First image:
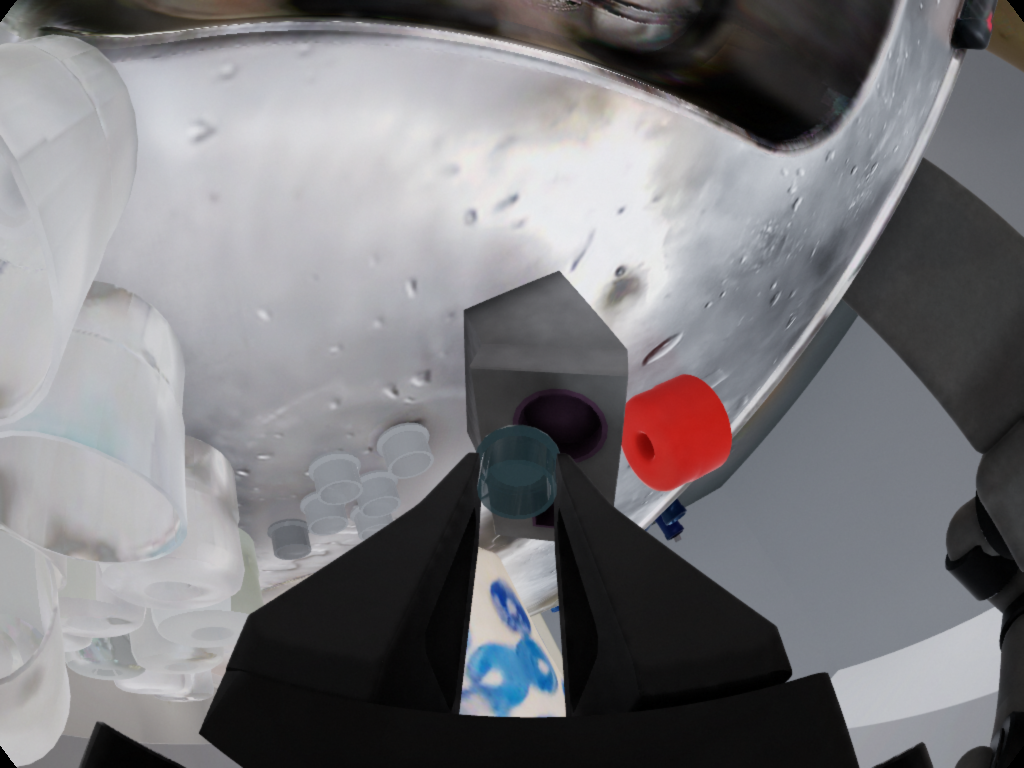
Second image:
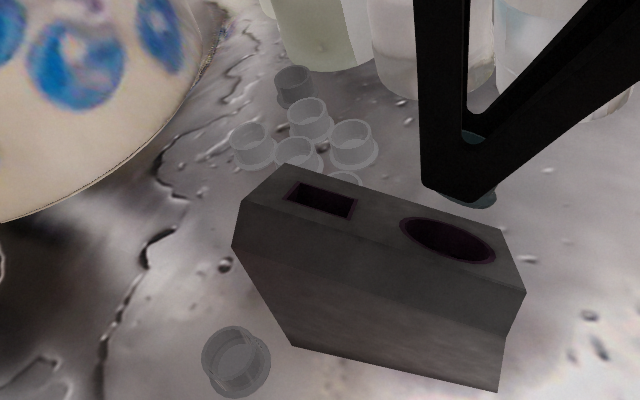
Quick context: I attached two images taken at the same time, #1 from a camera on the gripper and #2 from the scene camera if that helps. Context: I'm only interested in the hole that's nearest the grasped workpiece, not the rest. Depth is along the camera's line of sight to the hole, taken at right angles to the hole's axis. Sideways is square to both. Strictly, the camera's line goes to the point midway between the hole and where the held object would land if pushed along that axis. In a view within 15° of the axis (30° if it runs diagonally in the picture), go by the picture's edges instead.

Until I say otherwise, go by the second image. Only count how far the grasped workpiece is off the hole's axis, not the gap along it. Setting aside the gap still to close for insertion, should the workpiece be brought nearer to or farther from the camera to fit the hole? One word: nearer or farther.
nearer

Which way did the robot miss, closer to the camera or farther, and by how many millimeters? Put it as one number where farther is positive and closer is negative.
+9.2 mm

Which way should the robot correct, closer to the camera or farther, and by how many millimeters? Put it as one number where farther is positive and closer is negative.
-9.2 mm

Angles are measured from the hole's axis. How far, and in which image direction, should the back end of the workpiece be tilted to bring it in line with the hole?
8° to the left

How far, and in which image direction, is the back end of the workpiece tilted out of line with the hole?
8° to the right

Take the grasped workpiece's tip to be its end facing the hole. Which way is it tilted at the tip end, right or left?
left

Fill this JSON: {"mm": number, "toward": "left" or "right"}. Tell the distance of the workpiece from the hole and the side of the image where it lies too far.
{"mm": 2.6, "toward": "left"}

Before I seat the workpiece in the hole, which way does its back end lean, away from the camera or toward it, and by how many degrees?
Toward the camera, by 10 degrees.
